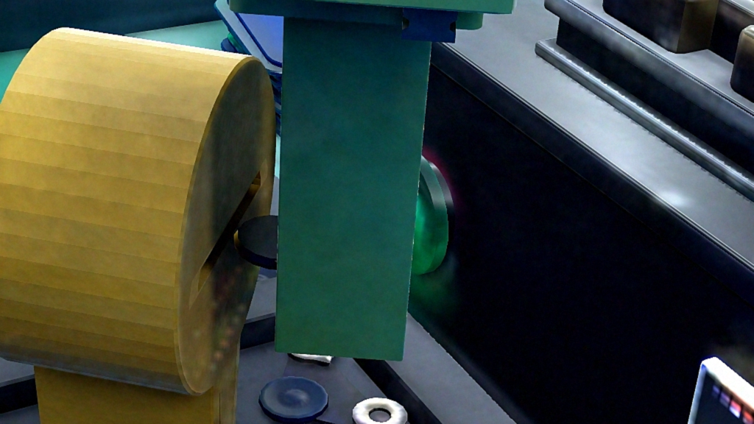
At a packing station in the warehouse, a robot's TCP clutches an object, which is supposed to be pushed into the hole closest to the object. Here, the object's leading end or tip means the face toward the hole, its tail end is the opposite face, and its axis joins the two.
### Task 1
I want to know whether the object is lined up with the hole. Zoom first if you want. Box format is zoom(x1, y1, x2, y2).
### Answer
zoom(110, 120, 370, 380)
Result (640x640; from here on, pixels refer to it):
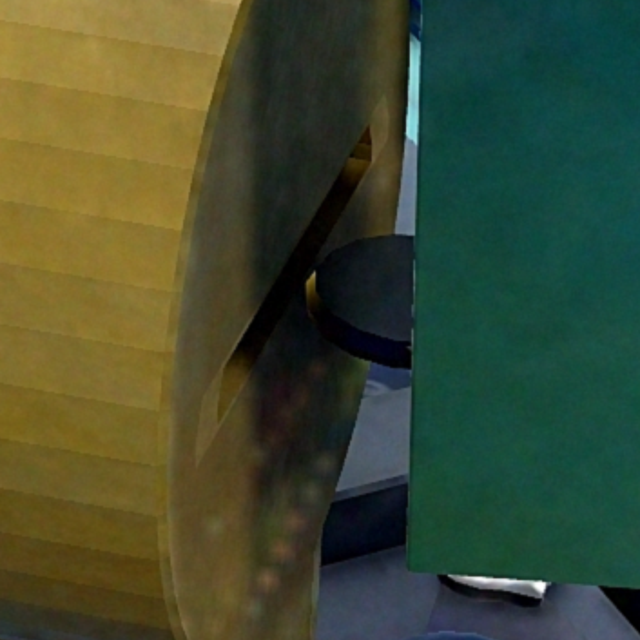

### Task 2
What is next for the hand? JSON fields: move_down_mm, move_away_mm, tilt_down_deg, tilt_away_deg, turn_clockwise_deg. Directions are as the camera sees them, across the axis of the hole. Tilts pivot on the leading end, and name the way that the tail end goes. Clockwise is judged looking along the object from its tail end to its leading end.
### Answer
{"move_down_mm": -1.4, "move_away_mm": 2.0, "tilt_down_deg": -1, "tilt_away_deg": -7, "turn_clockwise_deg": 0}

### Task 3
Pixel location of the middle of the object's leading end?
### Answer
(306, 280)

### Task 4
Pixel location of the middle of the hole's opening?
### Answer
(299, 262)

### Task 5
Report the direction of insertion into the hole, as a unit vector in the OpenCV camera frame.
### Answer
[-0.98, -0.16, 0.15]

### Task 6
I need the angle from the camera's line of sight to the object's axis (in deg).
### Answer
83

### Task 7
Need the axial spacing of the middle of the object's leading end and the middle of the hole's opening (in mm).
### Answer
1.3

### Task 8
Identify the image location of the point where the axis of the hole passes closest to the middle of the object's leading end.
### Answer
(314, 265)

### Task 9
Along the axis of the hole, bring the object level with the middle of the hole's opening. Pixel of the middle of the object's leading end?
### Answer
(291, 278)
